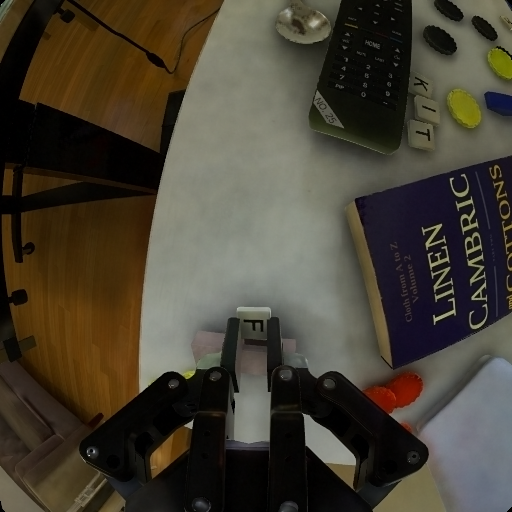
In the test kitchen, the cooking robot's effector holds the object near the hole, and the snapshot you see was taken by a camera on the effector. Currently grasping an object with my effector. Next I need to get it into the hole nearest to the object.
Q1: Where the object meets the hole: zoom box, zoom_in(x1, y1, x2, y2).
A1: zoom_in(190, 290, 290, 390)
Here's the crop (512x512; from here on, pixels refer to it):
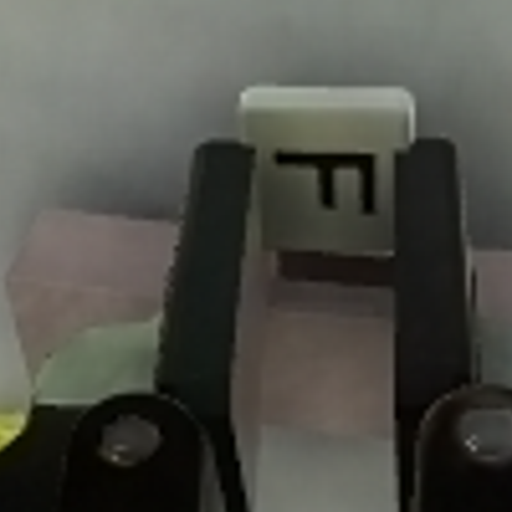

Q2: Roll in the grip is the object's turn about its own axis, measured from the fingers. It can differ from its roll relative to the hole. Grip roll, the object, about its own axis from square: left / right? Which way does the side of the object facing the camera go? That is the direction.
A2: left

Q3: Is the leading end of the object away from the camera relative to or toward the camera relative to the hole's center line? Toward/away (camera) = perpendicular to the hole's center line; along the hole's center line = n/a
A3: toward

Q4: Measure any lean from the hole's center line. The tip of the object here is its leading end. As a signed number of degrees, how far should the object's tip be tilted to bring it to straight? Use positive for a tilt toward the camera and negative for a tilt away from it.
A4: -8.3°

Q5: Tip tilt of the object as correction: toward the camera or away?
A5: As correction, the tip should be tilted 8.3° away from the camera.
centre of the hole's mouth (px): (351, 269)
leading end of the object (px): (329, 244)
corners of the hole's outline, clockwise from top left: (276, 247), (434, 260), (429, 291), (267, 277)
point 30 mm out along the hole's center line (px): (343, 68)
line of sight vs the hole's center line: 48.0 deg
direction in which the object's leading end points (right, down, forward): [0.03, 0.97, 0.23]
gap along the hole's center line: 9.4 mm
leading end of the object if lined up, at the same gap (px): (349, 211)
